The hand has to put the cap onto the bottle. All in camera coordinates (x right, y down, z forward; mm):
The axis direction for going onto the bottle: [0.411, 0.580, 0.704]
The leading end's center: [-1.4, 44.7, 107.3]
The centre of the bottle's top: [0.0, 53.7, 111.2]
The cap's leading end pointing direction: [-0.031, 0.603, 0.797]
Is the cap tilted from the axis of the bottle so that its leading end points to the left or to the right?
left

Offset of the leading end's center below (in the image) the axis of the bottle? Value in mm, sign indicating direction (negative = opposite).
-4.5

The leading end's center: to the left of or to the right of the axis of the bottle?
right
